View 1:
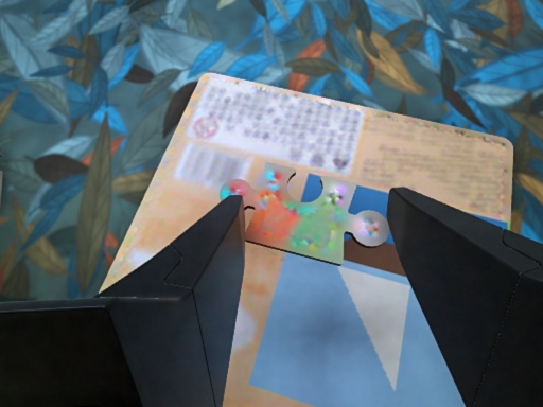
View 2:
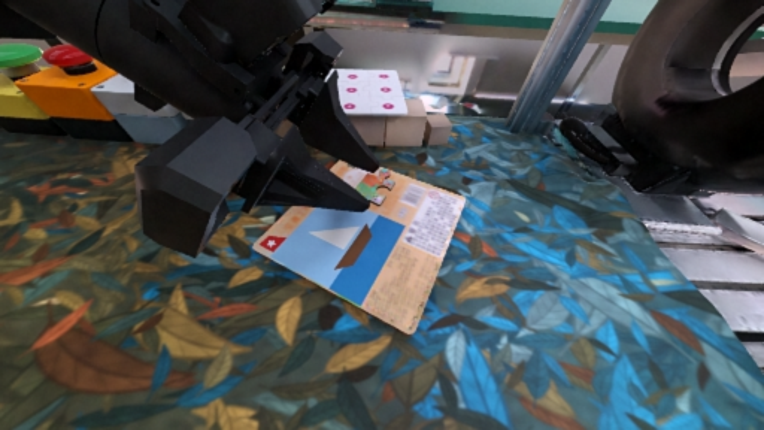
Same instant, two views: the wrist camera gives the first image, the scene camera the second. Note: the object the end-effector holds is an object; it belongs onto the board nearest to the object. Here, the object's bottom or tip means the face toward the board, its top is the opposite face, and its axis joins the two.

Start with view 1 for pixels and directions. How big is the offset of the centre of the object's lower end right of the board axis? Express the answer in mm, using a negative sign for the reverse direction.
-7
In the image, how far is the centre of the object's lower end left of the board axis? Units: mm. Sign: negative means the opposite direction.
7
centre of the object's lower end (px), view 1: (302, 213)
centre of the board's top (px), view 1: (313, 248)
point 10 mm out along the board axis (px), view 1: (315, 240)
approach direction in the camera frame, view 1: [0.01, 0.40, 0.91]
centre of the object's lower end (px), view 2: (373, 190)
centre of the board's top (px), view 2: (369, 220)
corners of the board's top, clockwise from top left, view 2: (249, 247), (345, 154), (467, 197), (413, 337)
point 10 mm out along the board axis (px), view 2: (370, 213)
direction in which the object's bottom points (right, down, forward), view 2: [-0.01, 0.64, 0.77]
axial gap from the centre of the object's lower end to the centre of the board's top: 33 mm
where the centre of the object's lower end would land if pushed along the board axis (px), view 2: (372, 215)
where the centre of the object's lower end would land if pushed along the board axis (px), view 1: (296, 245)
